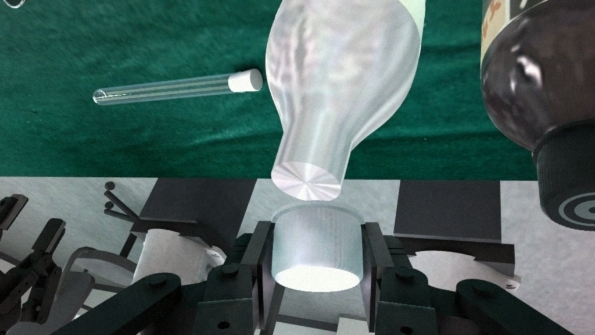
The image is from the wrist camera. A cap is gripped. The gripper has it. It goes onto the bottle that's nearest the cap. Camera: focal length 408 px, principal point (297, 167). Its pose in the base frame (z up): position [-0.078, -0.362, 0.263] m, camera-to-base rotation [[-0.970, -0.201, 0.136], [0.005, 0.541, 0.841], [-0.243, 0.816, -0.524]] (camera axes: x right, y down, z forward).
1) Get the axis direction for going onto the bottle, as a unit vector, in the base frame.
[0.00, 0.00, -1.00]
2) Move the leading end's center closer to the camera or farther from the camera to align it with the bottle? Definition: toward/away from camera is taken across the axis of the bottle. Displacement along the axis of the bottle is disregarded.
closer
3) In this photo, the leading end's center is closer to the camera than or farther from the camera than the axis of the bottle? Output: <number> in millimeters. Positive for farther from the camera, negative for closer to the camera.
10.4
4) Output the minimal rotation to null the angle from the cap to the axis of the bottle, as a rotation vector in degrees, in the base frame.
[1, 12, 0]
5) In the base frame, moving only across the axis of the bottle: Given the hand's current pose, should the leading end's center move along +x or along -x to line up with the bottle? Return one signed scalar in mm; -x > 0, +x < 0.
-6.9
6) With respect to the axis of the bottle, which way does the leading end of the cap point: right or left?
left
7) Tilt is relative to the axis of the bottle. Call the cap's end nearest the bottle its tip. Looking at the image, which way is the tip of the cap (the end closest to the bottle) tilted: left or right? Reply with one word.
left
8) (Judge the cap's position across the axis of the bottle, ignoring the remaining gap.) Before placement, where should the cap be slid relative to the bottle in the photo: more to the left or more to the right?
It should be slid more to the left.
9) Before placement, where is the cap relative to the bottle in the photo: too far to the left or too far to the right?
It's too far to the right.
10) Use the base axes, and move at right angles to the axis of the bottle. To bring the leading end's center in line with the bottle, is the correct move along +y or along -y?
-y
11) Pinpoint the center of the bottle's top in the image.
(305, 183)
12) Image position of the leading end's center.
(317, 221)
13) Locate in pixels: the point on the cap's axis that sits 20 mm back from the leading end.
(317, 274)
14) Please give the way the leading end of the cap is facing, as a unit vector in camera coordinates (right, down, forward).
[0.04, -0.85, 0.53]
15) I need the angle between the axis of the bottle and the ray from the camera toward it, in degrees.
60°
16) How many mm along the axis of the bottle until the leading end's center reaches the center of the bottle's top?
8.4 mm
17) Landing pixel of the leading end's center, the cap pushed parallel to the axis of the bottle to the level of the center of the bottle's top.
(322, 202)
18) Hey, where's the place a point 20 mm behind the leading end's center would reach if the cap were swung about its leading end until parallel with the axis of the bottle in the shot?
(305, 272)
